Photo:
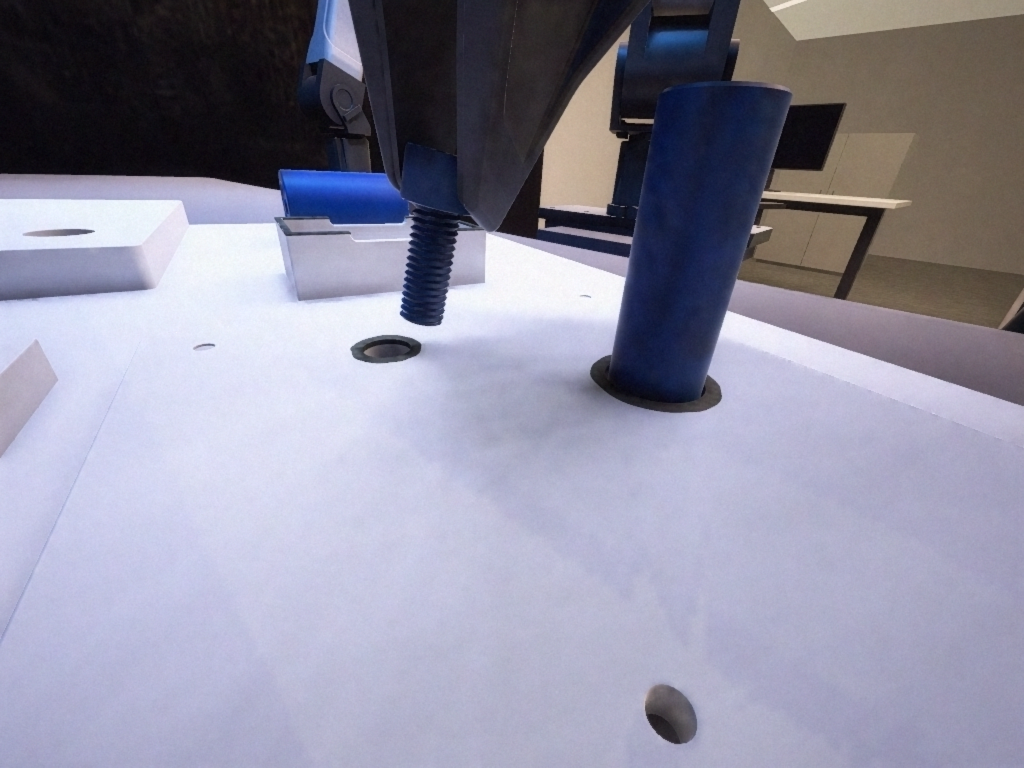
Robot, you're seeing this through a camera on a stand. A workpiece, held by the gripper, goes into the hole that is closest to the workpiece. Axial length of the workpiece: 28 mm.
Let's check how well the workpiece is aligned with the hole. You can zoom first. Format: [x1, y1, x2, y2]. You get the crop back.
[260, 140, 550, 430]
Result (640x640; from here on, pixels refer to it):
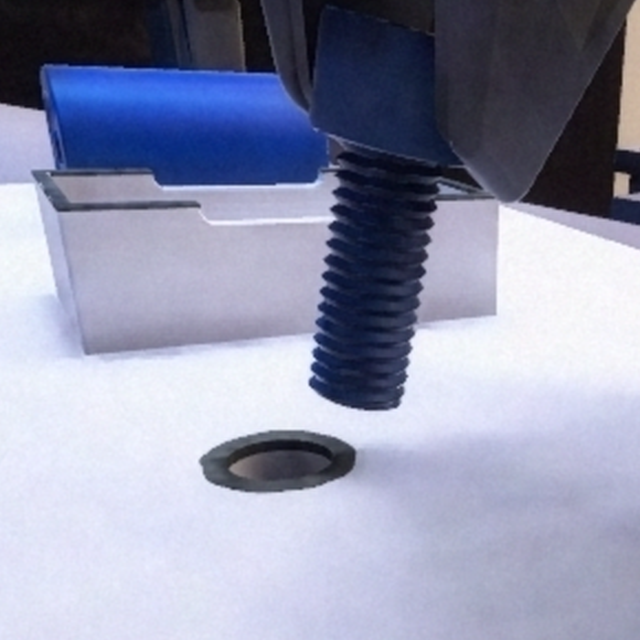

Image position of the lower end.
[355, 394]

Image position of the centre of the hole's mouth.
[280, 459]

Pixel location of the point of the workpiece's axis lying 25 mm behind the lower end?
[404, 75]

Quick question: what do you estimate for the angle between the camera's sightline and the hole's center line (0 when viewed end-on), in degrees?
67 degrees

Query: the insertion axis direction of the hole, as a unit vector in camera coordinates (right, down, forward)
[-0.05, 0.88, 0.47]

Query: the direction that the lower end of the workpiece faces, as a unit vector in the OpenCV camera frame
[-0.24, 0.87, 0.43]

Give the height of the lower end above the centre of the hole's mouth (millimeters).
5.5 mm

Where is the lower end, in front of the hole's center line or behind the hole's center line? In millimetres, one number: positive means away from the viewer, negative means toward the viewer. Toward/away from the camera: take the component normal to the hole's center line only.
+0.3

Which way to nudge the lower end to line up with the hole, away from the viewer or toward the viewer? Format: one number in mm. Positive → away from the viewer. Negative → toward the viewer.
-0.3

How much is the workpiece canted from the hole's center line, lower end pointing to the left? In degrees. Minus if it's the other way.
+11

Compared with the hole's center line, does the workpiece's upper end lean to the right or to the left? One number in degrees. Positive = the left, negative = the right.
-11

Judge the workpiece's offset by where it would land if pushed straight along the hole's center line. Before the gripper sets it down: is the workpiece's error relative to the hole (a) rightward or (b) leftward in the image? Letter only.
a

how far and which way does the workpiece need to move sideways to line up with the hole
6.7 mm left
